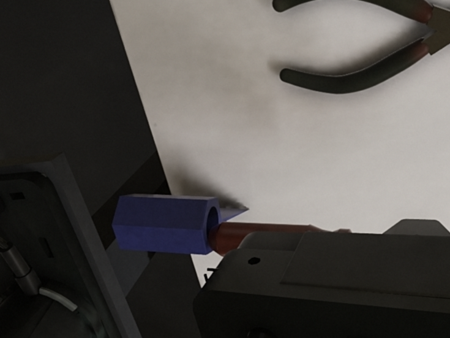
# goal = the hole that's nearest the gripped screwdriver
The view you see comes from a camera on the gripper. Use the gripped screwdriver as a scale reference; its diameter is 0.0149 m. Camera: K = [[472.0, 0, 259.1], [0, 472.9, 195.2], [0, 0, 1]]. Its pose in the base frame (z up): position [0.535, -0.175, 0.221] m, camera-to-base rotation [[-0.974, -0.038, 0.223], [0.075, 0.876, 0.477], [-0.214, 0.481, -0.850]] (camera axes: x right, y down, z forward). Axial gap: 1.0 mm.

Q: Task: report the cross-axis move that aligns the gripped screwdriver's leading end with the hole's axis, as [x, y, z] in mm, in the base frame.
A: [0.0, -2.9, -5.3]
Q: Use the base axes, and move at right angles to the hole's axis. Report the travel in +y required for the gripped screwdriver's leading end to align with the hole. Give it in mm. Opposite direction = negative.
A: -2.9
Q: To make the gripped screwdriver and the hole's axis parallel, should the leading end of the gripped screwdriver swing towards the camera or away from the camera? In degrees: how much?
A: 11° towards
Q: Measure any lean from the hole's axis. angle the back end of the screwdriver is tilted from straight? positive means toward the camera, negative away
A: +11°
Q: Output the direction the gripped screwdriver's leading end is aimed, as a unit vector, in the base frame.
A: [0.98, 0.11, -0.15]
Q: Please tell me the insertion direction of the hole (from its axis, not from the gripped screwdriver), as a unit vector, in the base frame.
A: [1.00, 0.00, 0.00]
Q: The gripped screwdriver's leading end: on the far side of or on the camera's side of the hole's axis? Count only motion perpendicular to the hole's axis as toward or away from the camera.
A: Camera's side
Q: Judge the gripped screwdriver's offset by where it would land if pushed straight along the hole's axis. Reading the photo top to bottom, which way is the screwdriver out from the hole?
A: Toward the bottom
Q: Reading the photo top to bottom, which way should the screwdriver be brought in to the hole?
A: Toward the top
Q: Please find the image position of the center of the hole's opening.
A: (212, 225)
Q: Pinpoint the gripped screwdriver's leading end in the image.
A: (211, 238)
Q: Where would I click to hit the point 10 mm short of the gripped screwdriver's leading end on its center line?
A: (233, 239)
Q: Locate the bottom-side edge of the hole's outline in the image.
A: (211, 244)
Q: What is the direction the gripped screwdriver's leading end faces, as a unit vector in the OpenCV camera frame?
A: [-0.92, -0.01, 0.40]
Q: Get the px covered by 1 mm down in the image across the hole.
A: 2.3
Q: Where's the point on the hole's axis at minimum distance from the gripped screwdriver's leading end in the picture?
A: (214, 225)
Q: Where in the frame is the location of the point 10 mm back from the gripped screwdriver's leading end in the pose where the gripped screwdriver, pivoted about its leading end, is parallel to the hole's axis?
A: (234, 239)
